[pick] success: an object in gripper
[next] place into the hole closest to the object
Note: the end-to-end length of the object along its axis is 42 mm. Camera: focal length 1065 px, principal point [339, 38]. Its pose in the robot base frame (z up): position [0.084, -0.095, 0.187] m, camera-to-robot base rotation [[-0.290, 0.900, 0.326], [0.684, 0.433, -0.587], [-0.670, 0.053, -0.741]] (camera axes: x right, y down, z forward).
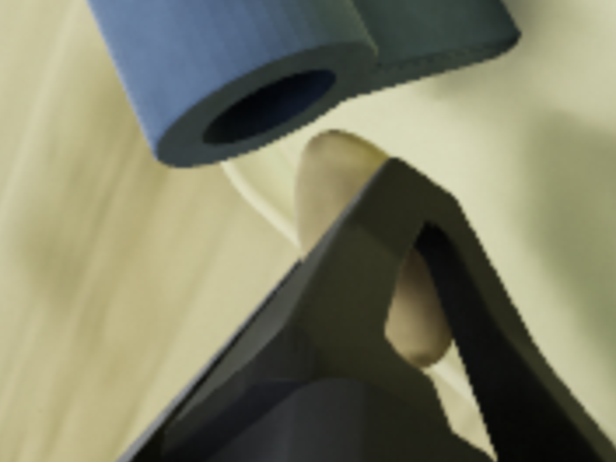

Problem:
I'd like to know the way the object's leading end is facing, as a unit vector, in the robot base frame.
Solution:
[-0.54, -0.84, 0.02]
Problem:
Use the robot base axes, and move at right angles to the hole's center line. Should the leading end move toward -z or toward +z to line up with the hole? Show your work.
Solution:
Move to the right ≈ -5.7 mm, along [-0.63, 0.38, -0.68]
Move further from the camera ≈ -5.5 mm, along [0.58, -0.35, -0.74]
z: -5.7 × -0.68 + -5.5 × -0.74 = 7.9 mm
Answer: +z
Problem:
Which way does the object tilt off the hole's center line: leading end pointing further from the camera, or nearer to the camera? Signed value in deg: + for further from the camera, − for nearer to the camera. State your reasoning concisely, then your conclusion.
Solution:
If it were straight, the object would be seen about 74° from end-on
It's seen about 76° from end-on
Its rear end leans 76 - 74 = 2° further from the camera, so its leading end points nearer to the camera
Answer: -2
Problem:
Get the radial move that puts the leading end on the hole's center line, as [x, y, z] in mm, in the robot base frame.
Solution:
[0.4, -0.3, 7.9]
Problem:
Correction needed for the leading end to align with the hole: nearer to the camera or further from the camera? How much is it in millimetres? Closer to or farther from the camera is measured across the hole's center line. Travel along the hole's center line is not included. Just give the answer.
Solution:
5.5 mm nearer
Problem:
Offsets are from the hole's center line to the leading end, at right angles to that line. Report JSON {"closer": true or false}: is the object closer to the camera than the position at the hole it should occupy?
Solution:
{"closer": false}
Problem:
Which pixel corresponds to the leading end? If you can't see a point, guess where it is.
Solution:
[319, 133]
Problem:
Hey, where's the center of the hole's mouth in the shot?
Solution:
[269, 108]
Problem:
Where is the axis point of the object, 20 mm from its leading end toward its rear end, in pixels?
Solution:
[371, 238]
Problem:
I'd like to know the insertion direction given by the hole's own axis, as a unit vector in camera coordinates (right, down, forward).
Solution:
[-0.44, -0.84, 0.33]
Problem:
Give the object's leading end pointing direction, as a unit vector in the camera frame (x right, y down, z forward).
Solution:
[-0.44, -0.85, 0.31]
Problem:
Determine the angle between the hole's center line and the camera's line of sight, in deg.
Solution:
72
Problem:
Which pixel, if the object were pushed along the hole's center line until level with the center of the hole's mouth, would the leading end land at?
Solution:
[303, 102]
